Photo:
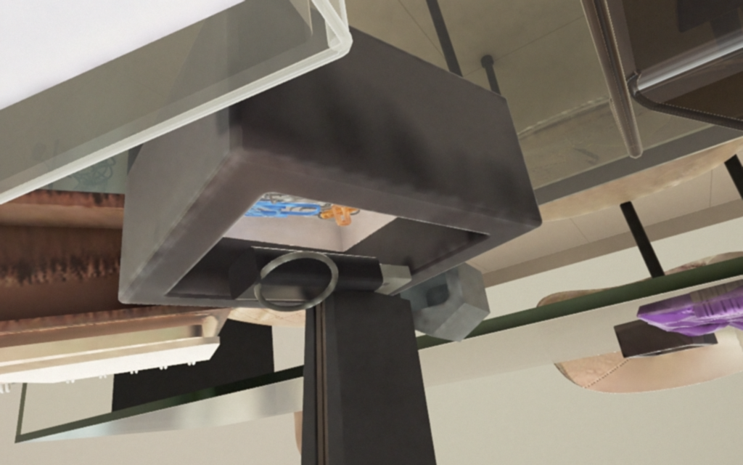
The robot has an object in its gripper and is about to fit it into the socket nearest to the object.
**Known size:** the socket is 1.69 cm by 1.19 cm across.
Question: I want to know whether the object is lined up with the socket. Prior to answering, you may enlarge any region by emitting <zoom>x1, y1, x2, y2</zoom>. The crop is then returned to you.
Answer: <zoom>260, 110, 520, 370</zoom>
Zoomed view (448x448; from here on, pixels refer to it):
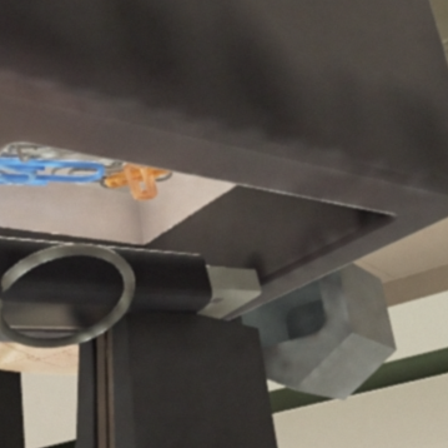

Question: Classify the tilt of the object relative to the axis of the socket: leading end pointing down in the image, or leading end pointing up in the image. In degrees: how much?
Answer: up, 13°

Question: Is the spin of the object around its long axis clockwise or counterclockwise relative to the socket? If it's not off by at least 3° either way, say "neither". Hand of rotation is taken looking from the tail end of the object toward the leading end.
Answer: counterclockwise

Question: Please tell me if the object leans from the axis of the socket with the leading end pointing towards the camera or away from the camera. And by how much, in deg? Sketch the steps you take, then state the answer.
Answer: If it were straight, the object would be seen about 31° from end-on
It's seen about 47° from end-on
Its tail end leans 47 - 31 = 16° away from the camera, so its leading end points towards the camera
Answer: towards, 16°

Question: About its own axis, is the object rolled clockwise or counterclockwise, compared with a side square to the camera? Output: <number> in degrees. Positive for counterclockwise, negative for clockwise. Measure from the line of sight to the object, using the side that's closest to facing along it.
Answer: +25

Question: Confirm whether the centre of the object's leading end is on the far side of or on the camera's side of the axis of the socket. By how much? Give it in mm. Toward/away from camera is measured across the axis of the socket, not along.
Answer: camera's side, 2.7 mm

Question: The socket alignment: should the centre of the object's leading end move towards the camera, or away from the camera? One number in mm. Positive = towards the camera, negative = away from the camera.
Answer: -2.7

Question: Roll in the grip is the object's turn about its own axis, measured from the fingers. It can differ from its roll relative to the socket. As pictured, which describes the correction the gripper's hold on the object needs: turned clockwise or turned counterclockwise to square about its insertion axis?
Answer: It needs to be turned clockwise.

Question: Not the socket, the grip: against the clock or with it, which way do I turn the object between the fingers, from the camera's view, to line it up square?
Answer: with
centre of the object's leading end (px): (235, 295)
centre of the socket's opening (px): (281, 310)
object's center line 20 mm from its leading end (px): (137, 290)
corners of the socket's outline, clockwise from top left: (237, 291), (316, 268), (328, 330), (246, 351)
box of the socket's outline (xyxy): [237, 268, 328, 351]
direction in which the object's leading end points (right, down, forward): [0.76, 0.10, 0.64]
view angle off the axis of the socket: 27°
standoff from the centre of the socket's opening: 22.4 mm
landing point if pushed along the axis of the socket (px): (292, 316)
